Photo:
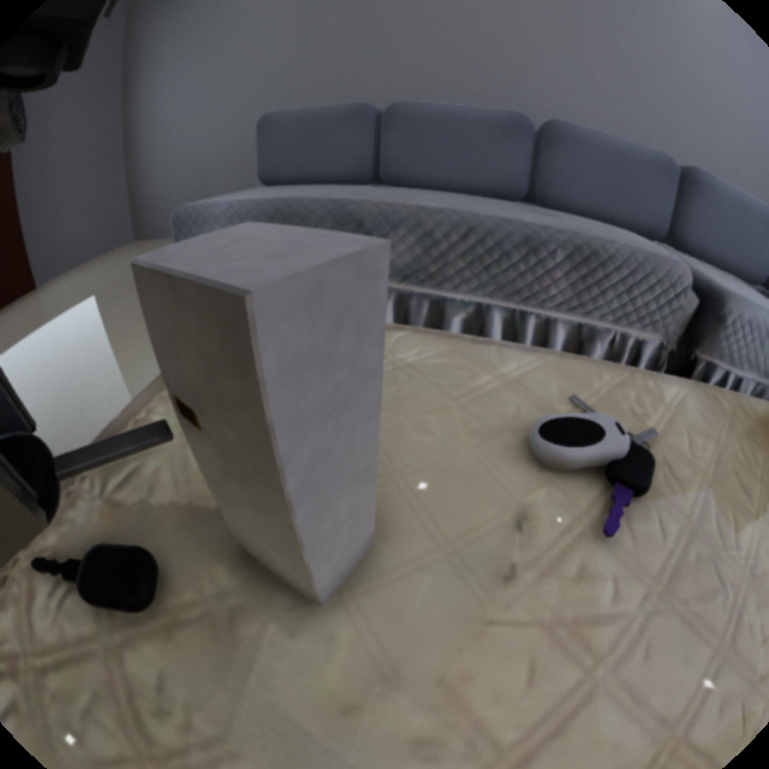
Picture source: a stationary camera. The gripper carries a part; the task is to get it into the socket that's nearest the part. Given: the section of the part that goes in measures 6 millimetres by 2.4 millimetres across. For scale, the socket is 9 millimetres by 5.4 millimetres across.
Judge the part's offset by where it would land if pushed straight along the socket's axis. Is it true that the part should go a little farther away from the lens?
No
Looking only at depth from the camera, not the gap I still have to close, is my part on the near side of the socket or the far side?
It's on the far side.
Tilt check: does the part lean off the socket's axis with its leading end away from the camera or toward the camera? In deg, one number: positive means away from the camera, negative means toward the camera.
-2
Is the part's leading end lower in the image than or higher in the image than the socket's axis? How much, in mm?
lower, 0.9 mm
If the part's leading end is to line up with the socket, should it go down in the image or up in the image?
up
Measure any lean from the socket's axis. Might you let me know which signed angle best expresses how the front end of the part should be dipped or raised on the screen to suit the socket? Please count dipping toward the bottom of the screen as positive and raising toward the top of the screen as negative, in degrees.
-15°
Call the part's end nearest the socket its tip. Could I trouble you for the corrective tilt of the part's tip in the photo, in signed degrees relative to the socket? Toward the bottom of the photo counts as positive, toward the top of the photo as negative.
-15°
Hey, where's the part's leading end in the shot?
[170, 428]
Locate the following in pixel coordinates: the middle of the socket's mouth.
[186, 412]
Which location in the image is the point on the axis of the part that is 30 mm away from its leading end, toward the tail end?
[56, 469]
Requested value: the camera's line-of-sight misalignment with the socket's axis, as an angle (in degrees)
74 degrees
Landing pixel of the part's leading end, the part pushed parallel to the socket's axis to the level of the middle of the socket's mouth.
[183, 419]
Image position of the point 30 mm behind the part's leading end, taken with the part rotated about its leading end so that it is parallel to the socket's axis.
[71, 502]
